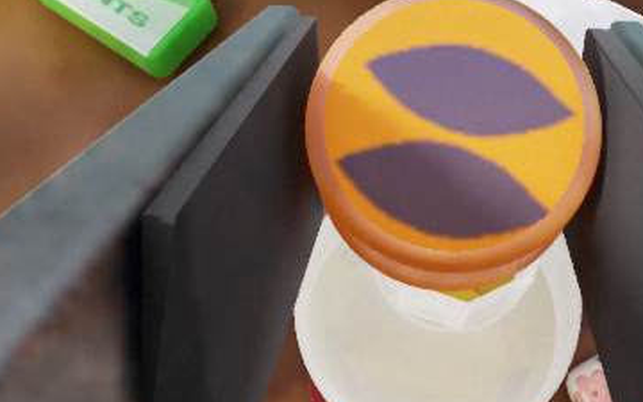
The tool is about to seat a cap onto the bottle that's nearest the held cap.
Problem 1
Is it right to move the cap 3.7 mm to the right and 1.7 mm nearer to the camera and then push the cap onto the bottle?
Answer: Not yet. Tilt the cap's tail end 10.1° further from the camera, pivoting on its lower end. Then make that move, and push it straight on.
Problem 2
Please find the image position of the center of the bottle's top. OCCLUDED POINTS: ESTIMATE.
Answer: (461, 219)
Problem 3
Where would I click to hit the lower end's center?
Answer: (448, 161)
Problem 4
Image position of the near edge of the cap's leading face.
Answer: (417, 287)
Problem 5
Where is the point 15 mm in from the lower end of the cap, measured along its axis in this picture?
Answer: (452, 132)
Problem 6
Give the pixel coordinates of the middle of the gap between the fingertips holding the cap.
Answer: (449, 124)
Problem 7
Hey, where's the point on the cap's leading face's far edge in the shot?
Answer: (478, 43)
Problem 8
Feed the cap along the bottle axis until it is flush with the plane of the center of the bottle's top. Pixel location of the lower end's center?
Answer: (440, 203)
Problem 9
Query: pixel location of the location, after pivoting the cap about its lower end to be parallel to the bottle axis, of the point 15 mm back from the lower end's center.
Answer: (458, 110)
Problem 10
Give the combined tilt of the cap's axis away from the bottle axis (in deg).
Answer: 10.1°
